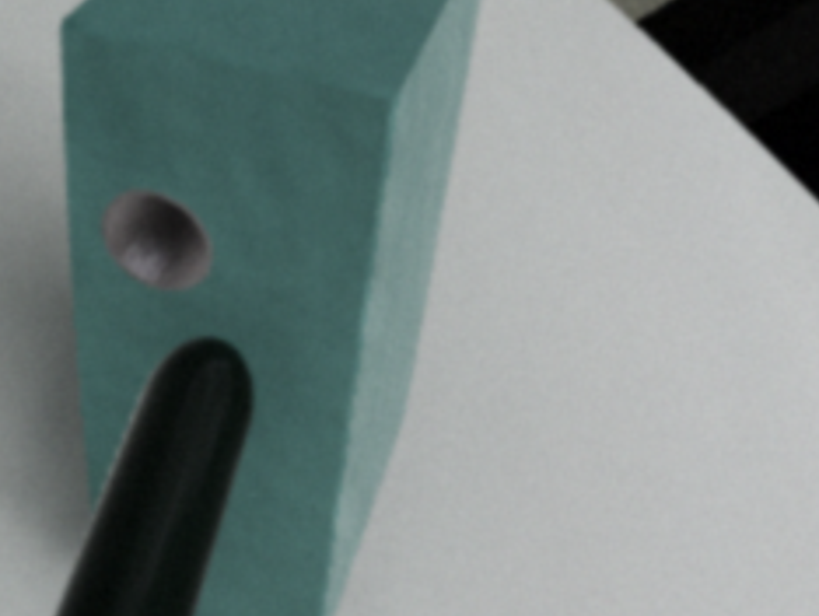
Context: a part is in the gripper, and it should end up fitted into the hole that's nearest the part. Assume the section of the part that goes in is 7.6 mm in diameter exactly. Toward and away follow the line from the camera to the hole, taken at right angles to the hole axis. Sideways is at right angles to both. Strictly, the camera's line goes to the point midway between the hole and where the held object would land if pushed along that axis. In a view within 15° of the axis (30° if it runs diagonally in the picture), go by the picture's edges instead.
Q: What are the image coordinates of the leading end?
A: (217, 349)
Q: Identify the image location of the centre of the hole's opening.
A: (156, 241)
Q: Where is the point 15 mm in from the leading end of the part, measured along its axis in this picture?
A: (160, 511)
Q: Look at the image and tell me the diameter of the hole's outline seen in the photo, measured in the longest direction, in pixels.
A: 109 px
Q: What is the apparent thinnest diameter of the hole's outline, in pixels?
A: 80 px
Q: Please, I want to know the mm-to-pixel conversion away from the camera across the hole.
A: 9.1
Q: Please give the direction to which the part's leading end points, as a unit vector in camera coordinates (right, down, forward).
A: [0.13, -0.60, 0.79]
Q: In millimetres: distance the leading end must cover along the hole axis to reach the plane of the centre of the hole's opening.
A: 11.3 mm
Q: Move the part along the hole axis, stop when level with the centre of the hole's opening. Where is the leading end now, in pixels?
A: (269, 257)
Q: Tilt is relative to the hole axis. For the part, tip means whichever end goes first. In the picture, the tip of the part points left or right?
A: left
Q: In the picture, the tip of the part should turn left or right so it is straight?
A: right
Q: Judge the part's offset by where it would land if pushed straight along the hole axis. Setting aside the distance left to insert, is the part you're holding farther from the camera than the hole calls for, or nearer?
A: Nearer
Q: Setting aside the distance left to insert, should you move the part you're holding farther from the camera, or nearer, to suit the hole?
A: Farther
